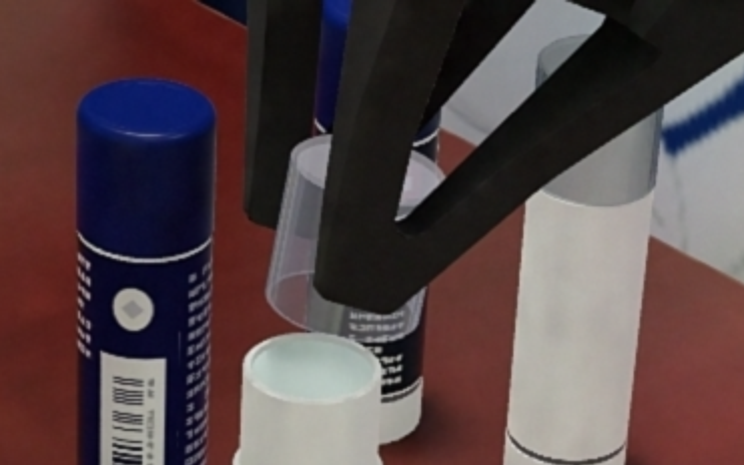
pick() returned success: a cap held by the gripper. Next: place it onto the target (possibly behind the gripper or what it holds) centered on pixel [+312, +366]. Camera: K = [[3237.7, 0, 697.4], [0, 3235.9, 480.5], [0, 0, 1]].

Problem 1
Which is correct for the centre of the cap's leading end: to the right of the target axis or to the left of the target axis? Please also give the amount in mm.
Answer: Right, 4.2 mm
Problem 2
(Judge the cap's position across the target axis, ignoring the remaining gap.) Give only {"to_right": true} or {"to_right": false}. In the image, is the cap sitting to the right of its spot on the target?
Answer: {"to_right": true}
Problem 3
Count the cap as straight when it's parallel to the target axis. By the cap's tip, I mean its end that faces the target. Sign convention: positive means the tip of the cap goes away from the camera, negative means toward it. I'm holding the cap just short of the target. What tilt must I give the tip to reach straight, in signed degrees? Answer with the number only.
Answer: 4
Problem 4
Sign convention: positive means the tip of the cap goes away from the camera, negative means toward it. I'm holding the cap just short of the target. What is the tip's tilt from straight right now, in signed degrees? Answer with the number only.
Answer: -4
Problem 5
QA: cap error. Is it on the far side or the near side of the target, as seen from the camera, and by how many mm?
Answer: Far side, 1.8 mm
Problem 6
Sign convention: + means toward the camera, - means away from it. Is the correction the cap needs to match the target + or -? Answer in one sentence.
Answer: The correction is +.
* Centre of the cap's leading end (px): [342, 305]
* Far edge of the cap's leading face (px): [342, 272]
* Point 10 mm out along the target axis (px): [315, 312]
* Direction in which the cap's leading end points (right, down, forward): [-0.23, 0.86, 0.45]
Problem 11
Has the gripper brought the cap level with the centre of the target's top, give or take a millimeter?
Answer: No
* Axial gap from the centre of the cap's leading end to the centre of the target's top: 10.5 mm
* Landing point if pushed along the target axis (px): [339, 361]
